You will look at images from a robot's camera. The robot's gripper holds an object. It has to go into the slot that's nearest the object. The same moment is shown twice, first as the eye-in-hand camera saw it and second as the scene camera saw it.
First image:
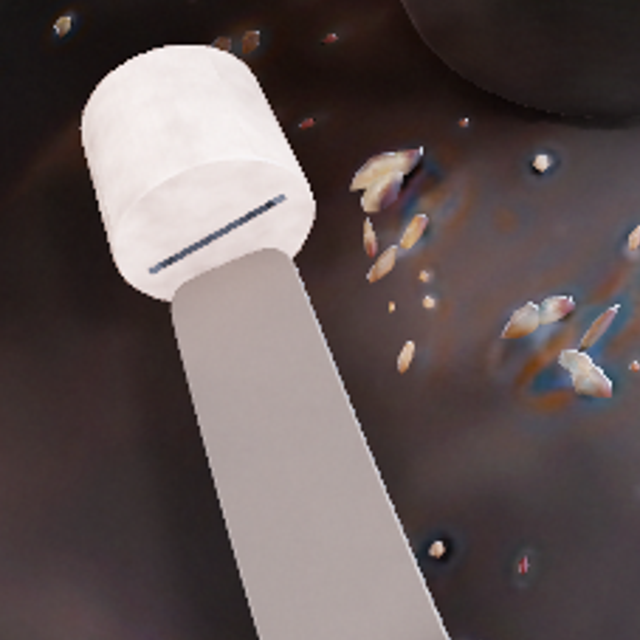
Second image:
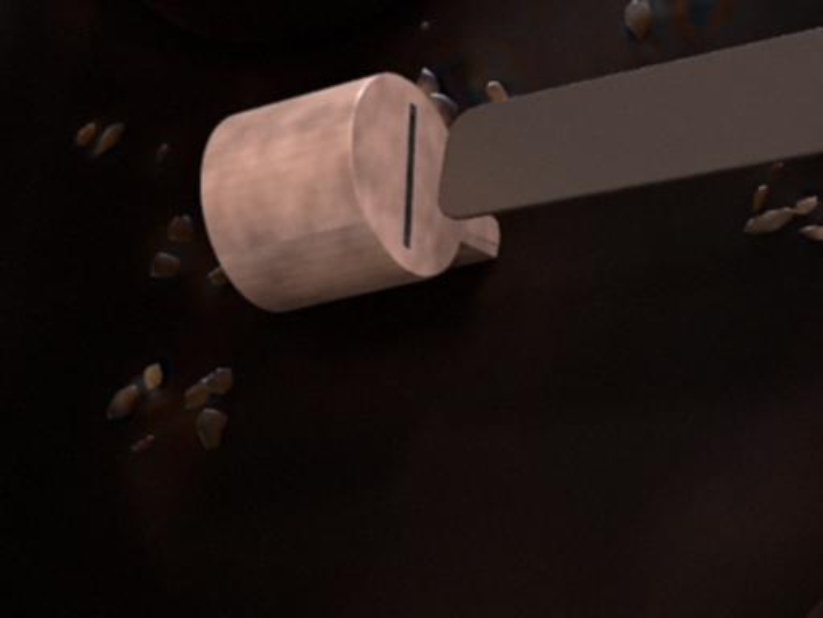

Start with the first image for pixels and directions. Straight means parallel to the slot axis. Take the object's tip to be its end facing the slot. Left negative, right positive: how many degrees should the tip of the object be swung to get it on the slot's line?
-3°

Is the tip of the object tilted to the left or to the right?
The tip is tilted to the right.

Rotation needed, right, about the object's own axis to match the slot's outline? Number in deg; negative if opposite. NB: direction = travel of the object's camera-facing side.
-6

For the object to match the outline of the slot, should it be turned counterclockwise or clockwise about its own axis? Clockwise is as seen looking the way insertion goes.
counterclockwise
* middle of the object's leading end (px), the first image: (224, 264)
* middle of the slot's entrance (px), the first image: (216, 235)
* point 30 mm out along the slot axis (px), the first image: (257, 339)
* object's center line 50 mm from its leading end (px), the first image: (289, 462)
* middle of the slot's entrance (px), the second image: (410, 175)
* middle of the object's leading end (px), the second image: (443, 167)
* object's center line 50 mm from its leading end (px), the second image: (645, 126)
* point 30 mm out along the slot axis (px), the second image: (527, 145)
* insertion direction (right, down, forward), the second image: [-0.84, 0.18, 0.51]
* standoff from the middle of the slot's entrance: 0.9 cm
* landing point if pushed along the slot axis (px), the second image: (408, 176)
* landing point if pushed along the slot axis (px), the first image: (213, 235)

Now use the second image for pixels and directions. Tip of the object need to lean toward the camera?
Yes

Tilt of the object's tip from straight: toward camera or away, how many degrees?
Away, 2°

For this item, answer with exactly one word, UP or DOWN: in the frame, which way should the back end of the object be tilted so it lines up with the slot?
UP

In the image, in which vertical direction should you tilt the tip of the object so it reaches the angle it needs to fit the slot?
Down
